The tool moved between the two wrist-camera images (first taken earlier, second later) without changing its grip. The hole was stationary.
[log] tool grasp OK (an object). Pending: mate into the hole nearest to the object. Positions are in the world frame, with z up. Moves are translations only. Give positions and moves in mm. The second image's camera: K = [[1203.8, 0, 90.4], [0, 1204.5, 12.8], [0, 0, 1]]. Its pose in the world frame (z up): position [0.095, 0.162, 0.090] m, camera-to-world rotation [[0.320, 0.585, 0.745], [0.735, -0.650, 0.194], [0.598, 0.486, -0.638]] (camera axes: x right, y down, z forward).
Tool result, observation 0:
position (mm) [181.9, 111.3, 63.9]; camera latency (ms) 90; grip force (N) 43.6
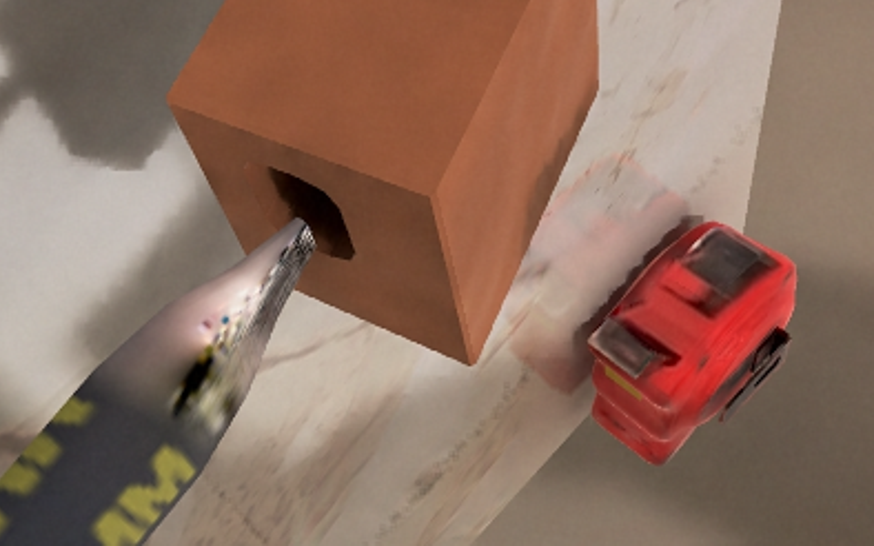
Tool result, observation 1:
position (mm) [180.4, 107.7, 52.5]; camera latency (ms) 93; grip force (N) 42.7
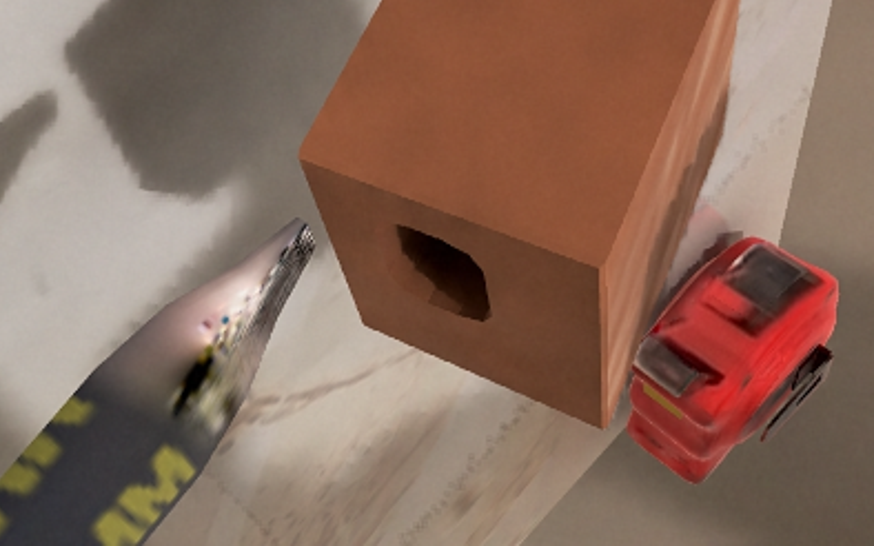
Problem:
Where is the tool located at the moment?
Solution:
[180.4, 107.7, 52.5]

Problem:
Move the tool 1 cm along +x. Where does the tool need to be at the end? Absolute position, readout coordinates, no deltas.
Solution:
[190.4, 107.7, 52.5]

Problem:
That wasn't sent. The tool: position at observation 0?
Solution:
[181.9, 111.3, 63.9]
